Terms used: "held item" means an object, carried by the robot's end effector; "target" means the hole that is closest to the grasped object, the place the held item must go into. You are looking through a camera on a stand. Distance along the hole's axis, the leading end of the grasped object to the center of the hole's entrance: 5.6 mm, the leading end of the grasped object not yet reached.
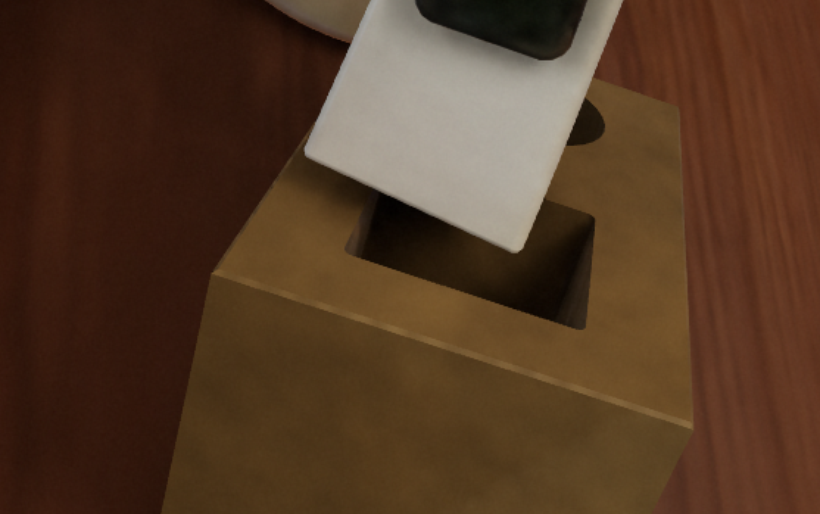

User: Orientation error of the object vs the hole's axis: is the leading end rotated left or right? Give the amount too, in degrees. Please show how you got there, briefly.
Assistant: Leading end at [438, 162]
10 mm back along its center line: [460, 109]
If it were straight, that would be at [455, 108]
The difference has a component of 5.0 px right
At about 6.39 px/mm, that's 5.0 / 6.39 = 0.8 mm
Its tail end leans asin(0.8 / 10) = 5° that way, so its leading end points left
So: 5° left
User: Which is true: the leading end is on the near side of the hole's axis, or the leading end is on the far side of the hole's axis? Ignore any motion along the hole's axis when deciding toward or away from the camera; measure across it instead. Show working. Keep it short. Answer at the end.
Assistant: Leading end at [438, 162], hole at [481, 232]
Gap along the axis ≈ 5.6 mm
Pushed straight in, it lands at [429, 192]
Its miss has a component of 22.5 px to the far side
Scale that way ≈ 2.97 px/mm
Offset = 22.5 / 2.97 = 7.6 mm
So: far side
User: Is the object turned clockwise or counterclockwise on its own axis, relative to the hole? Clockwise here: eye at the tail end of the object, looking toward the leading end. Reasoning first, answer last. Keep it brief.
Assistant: Across its leading end, its midline runs from [338, 115] to [539, 209]
Matched to the hole, that would run from [335, 119] to [540, 204]
So it's rolled about 6° clockwise
So: clockwise
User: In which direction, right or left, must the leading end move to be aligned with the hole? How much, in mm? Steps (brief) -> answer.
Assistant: Leading end at [438, 162], hole at [481, 232]
Gap along the axis ≈ 5.6 mm
Pushed straight in, it lands at [429, 192]
Its miss has a component of 61.5 px left
Scale that way ≈ 6.21 px/mm
Offset = 61.5 / 6.21 = 9.9 mm
So: 9.9 mm right
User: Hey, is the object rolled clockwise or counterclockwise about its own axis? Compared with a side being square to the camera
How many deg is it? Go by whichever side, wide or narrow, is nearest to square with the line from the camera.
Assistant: 5° clockwise
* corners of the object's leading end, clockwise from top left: [372, 80], [557, 167], [517, 259], [297, 157]
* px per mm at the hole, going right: 6.3
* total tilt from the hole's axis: 4°
